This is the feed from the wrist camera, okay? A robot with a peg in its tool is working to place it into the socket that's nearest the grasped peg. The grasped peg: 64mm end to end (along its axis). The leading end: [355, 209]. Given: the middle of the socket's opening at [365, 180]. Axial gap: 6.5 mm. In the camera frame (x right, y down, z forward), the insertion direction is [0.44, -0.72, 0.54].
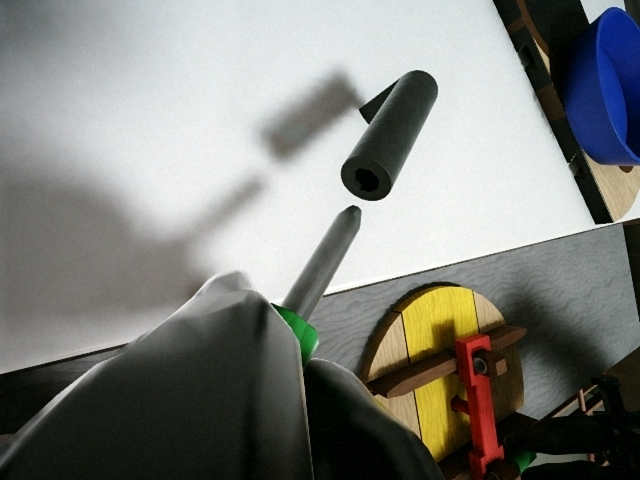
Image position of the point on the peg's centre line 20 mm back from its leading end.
[325, 261]

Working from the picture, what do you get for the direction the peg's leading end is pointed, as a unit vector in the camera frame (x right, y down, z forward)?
[0.45, -0.71, 0.54]

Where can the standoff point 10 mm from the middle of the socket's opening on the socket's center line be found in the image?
[351, 203]

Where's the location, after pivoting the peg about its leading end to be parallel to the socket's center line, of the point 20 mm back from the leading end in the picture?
[326, 262]

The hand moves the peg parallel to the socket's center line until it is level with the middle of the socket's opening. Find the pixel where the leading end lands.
[363, 195]

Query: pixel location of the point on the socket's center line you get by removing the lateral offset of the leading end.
[356, 195]

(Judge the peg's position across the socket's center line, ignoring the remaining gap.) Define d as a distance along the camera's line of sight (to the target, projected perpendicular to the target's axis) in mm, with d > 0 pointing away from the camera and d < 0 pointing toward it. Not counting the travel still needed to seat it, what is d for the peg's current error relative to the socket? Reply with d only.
6

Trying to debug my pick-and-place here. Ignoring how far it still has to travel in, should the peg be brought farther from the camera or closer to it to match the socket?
Closer

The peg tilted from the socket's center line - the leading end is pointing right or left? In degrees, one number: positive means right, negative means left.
1

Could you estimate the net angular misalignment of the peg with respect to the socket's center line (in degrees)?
1
